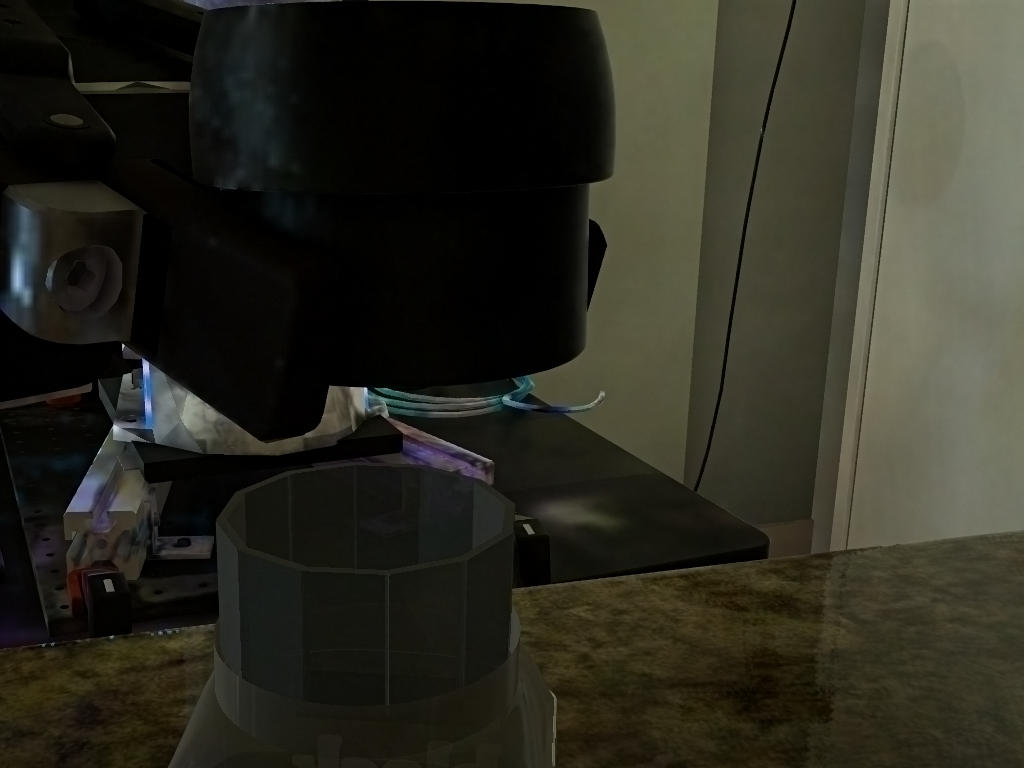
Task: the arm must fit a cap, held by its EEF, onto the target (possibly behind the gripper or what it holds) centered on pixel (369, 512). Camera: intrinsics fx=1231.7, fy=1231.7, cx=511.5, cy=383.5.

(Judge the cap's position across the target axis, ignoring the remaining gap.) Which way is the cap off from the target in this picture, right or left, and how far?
Right, 5.3 mm

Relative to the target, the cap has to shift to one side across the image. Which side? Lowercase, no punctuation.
left

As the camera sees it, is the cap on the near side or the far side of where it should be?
the near side

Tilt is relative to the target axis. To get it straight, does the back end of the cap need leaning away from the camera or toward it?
Toward the camera

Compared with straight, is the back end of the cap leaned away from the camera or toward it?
Away from the camera

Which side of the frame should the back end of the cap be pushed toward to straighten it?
Right

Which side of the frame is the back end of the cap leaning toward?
Left

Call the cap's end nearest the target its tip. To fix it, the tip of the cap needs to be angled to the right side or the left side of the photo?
It needs to be angled to the left side.
